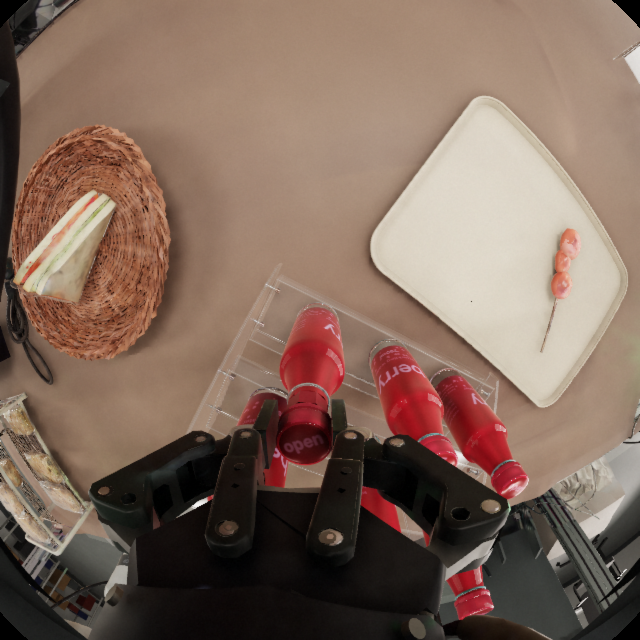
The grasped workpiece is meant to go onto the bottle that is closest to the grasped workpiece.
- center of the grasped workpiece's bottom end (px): (305, 426)
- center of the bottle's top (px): (306, 419)
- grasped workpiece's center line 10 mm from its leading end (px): (304, 436)
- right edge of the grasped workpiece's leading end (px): (332, 429)
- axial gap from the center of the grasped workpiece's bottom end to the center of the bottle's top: 5.7 mm
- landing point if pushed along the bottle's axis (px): (306, 420)
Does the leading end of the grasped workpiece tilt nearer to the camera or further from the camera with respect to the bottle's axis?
further
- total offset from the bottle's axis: 0.7 mm
